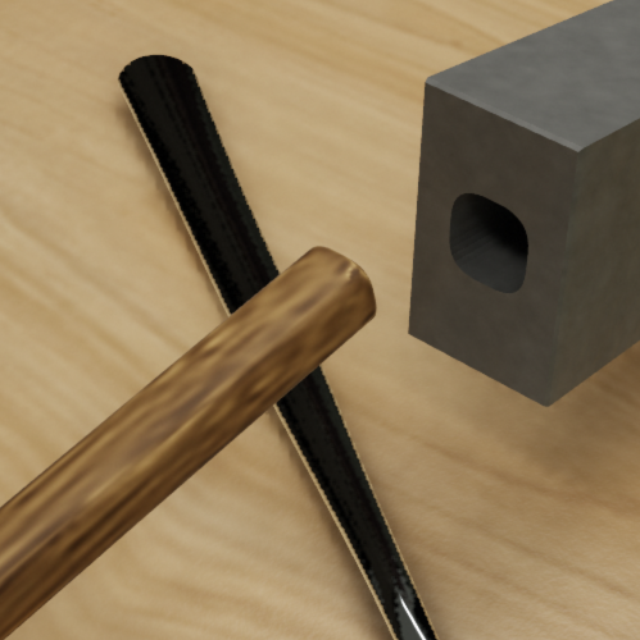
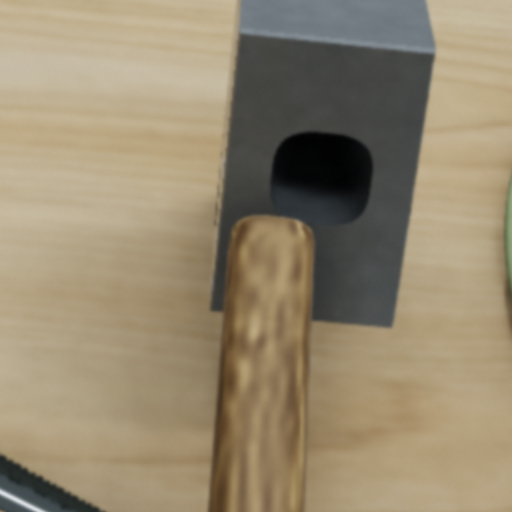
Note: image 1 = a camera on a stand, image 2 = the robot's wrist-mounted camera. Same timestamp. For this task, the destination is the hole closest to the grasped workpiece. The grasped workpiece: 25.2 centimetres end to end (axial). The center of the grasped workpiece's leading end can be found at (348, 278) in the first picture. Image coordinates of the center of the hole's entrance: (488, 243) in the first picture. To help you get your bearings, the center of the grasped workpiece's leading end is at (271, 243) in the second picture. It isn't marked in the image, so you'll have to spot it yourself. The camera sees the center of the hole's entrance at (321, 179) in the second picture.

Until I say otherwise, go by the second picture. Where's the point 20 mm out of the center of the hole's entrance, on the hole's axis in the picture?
(325, 281)

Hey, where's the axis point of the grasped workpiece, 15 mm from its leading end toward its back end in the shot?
(264, 372)

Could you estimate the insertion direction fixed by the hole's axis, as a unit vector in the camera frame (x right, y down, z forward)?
[-0.02, -0.42, 0.91]

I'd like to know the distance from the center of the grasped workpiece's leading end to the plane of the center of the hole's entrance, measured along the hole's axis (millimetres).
14.4

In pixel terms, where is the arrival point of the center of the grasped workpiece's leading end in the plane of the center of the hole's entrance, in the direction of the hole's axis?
(272, 172)

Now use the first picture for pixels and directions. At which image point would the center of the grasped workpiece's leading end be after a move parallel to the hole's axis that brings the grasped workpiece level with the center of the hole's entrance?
(451, 223)

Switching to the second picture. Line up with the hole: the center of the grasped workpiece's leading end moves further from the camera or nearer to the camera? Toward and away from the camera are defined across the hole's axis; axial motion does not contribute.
further

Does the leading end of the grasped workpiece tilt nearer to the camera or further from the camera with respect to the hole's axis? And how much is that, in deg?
16° nearer

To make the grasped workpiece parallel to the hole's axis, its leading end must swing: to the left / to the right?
left

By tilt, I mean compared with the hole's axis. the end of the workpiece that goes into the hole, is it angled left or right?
right

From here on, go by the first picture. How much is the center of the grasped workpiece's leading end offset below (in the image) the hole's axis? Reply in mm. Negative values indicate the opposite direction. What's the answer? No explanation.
-3.4

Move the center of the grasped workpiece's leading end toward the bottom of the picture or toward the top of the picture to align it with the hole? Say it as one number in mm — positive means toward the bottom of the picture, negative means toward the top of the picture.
3.4
